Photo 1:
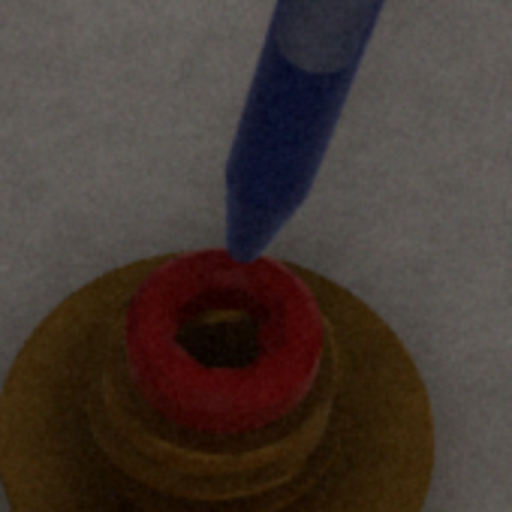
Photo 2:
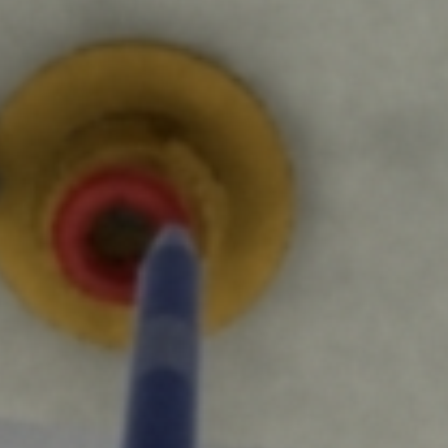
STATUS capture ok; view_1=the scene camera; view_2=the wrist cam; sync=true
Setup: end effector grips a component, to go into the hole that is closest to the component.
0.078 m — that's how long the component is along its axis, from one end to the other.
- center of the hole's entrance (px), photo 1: (224, 319)
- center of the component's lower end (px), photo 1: (243, 248)
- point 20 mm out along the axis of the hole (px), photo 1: (233, 179)
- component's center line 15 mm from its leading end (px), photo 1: (279, 146)
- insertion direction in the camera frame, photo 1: [-0.03, 0.51, 0.86]
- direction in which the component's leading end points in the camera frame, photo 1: [-0.18, 0.48, 0.86]
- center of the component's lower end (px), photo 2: (174, 235)
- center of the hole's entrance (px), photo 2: (120, 241)
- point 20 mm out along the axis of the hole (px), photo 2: (101, 289)
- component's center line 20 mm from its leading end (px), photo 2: (169, 307)
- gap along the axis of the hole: 1 mm
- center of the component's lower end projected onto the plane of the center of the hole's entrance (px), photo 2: (175, 232)
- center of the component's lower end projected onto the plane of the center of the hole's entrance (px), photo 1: (242, 257)

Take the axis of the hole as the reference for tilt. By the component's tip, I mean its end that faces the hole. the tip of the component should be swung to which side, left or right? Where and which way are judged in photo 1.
right

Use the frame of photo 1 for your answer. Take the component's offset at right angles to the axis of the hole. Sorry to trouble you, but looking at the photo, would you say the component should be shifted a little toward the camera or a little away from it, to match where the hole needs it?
toward

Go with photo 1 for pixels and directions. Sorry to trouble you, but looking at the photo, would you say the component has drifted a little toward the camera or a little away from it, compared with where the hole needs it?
away
